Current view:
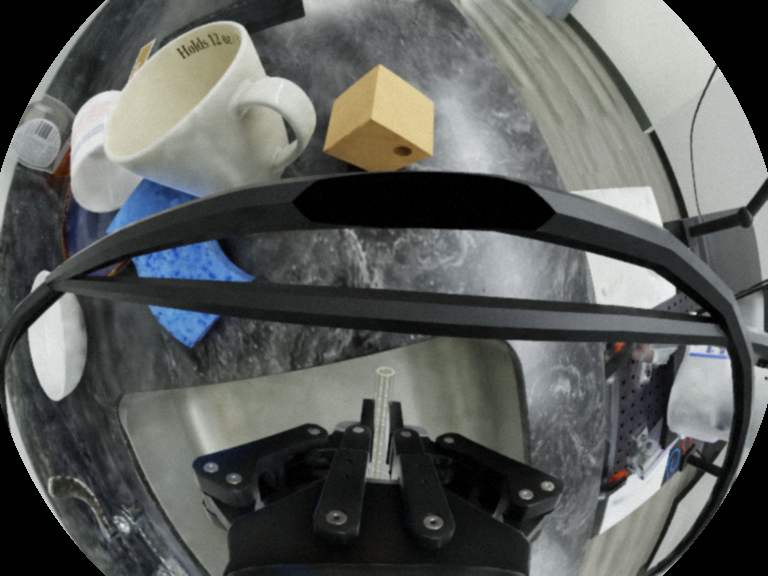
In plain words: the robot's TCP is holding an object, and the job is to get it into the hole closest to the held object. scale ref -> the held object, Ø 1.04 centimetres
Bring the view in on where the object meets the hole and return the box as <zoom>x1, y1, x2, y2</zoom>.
<zoom>170, 60, 570, 460</zoom>
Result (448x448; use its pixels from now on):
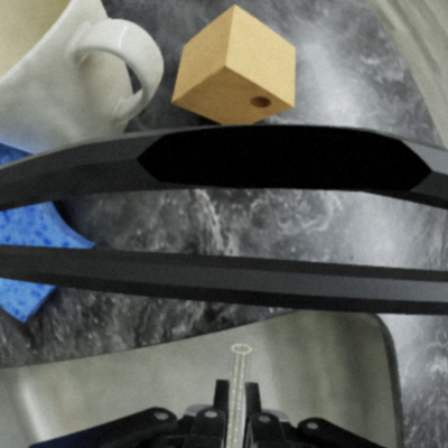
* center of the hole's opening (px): [260, 102]
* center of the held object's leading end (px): [241, 348]
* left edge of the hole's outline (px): [249, 101]
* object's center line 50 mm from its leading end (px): [233, 425]
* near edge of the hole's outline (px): [260, 96]
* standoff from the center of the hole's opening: 125 mm
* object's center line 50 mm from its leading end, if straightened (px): [233, 437]
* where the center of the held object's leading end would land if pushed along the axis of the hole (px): [261, 106]
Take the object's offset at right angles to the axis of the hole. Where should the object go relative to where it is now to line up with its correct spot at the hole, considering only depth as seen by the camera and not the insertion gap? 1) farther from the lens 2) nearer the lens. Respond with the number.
2
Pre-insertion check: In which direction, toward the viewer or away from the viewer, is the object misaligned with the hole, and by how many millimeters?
Away from the viewer, 4 mm
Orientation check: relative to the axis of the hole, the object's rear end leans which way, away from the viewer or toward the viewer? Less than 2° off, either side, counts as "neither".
away
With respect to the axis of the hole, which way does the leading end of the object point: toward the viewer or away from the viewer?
toward
